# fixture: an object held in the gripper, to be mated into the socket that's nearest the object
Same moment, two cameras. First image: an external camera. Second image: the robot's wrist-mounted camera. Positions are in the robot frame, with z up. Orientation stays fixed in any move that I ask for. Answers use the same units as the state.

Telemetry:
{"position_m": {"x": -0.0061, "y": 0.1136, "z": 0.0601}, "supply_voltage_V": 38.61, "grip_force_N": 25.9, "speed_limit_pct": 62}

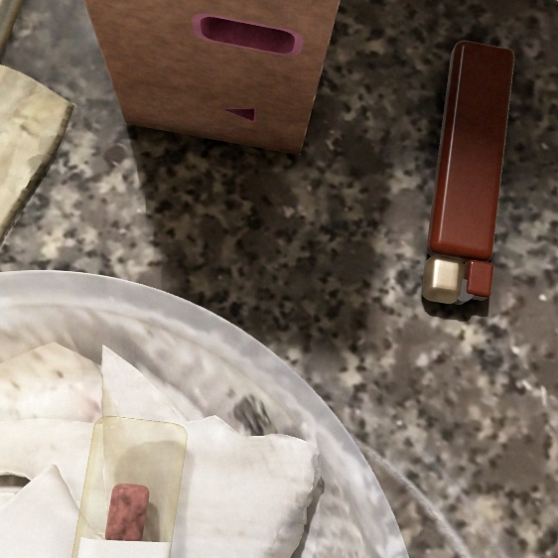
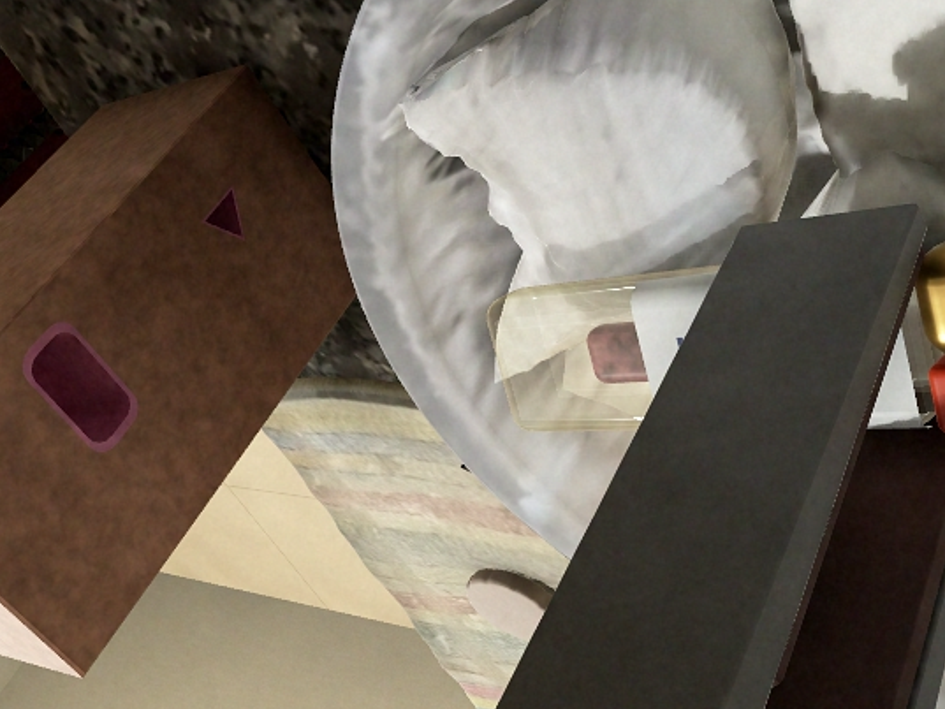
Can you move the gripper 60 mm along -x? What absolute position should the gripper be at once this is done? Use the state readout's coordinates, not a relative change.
{"x": -0.0661, "y": 0.1136, "z": 0.0601}
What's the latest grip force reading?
25.9 N
